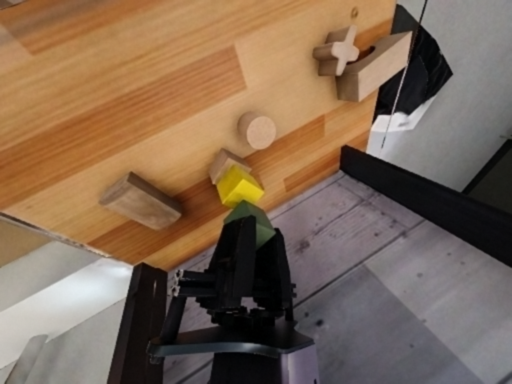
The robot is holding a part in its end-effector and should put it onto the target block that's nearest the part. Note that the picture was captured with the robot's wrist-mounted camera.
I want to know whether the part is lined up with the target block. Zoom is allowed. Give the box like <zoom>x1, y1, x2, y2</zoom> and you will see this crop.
<zoom>180, 160, 280, 260</zoom>
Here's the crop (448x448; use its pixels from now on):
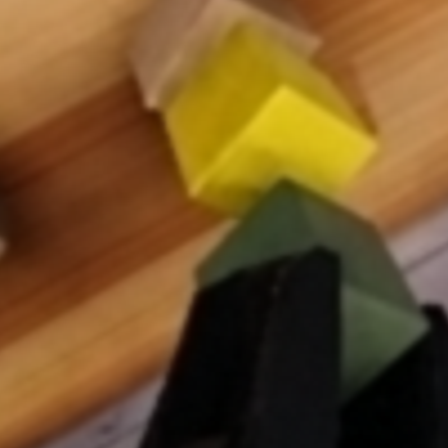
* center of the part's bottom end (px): (286, 246)
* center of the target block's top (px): (290, 172)
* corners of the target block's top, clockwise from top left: (283, 84), (383, 146), (295, 245), (187, 201)
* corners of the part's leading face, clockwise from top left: (284, 171), (377, 223), (288, 310), (189, 272)
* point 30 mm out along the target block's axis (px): (352, 281)
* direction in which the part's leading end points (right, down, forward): [-0.31, -0.58, 0.76]
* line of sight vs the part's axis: 47°
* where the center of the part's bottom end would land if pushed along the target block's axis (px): (280, 234)
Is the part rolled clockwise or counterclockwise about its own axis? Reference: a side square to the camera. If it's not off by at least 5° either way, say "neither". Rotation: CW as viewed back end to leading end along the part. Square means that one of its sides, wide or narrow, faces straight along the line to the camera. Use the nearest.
counterclockwise
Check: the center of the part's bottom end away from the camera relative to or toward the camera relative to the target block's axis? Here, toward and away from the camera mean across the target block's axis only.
away
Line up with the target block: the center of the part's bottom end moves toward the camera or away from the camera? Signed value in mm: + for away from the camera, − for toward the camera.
-13.9
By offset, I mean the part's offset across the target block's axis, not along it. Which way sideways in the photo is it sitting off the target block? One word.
left
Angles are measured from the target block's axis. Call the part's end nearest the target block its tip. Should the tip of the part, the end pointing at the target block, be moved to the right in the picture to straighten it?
No
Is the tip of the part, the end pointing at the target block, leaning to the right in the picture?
Yes
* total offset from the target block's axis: 15.8 mm
